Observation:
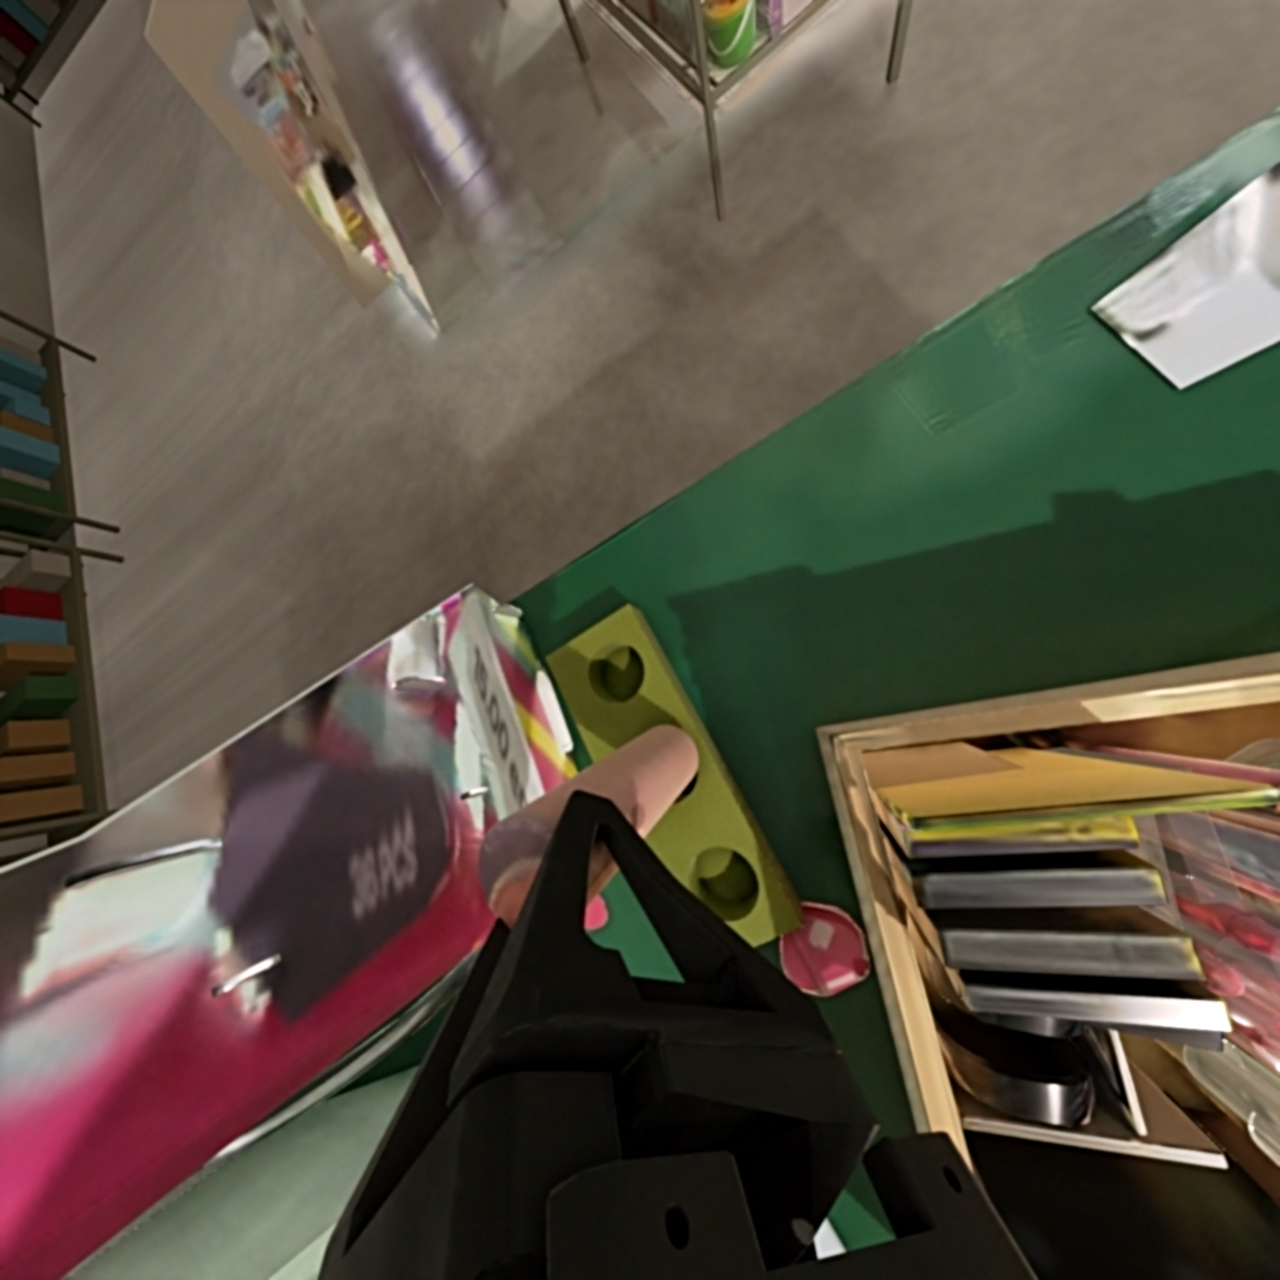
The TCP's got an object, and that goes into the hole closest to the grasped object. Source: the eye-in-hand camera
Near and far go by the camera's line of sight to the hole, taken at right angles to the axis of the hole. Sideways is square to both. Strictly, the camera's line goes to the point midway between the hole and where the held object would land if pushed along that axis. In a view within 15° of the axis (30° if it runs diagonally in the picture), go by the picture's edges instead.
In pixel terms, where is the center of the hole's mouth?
[665, 770]
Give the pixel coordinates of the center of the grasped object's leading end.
[668, 755]
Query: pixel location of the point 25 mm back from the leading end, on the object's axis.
[652, 769]
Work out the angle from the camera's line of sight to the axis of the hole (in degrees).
17.9
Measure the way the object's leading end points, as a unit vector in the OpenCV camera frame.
[0.38, -0.02, 0.92]
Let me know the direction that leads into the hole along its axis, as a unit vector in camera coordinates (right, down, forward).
[0.32, 0.13, 0.94]
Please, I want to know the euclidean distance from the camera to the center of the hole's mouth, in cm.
25.7 cm
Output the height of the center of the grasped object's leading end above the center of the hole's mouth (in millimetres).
7.8
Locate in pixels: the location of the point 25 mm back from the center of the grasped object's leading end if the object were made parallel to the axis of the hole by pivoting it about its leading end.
[655, 762]
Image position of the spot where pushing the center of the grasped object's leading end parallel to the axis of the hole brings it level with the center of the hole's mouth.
[671, 753]
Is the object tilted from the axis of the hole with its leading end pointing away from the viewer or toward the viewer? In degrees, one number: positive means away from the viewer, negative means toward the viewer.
-7.8
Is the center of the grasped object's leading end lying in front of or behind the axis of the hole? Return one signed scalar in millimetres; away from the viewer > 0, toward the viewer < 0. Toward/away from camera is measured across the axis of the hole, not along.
-8.2
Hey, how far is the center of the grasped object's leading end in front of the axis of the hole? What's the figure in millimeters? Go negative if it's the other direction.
+8.2
